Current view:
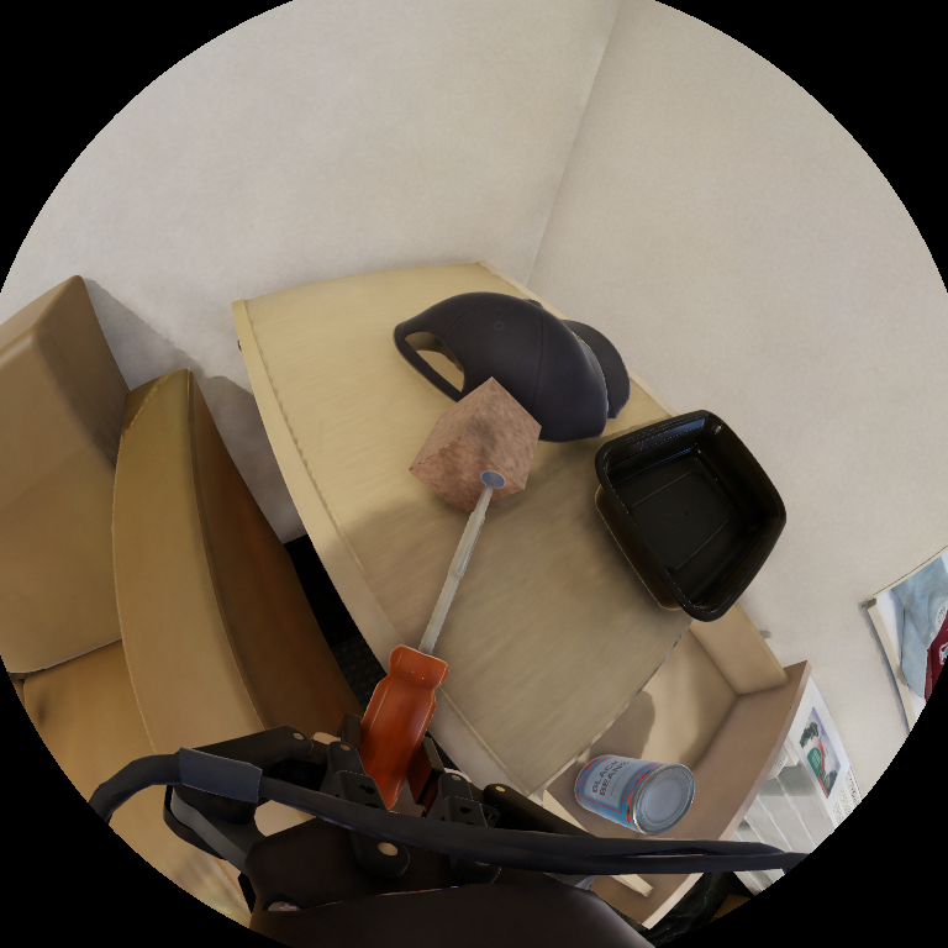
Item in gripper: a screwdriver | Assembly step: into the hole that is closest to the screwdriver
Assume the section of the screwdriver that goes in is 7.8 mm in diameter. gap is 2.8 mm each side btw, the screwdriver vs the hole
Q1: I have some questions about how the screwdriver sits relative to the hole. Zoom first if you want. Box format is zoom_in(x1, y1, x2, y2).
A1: zoom_in(410, 420, 540, 550)
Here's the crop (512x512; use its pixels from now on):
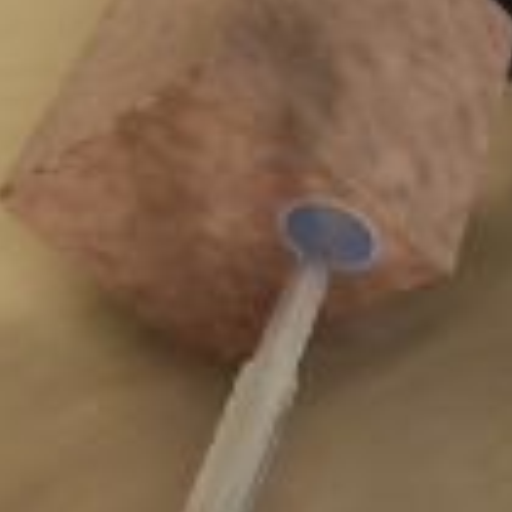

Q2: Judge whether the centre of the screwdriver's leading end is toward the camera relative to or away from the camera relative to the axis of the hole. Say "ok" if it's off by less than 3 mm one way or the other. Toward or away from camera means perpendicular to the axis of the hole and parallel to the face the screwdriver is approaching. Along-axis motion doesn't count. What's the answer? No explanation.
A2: ok

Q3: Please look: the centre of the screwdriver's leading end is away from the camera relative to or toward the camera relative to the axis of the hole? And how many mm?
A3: 1.7 mm away

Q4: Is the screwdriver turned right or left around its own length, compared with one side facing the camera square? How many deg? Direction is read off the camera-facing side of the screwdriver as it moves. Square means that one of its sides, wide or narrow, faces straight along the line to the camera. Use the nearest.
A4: Unclear from this view: probably between 3 degrees right and 38 degrees right. I'd look again from closer, or from another side.

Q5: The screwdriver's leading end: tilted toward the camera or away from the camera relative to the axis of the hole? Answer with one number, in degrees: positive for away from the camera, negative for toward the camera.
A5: -9
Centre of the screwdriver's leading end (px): [321, 244]
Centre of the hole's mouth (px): [328, 235]
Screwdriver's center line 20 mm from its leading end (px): [275, 363]
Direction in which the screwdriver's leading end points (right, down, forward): [0.34, -0.81, 0.48]

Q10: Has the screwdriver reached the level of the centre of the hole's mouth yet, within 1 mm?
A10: Yes
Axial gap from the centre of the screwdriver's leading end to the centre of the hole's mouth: 0.7 mm
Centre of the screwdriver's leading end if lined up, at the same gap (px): [326, 238]
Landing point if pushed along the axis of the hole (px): [322, 240]
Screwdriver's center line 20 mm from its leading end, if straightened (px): [280, 354]
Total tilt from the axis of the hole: 9 degrees
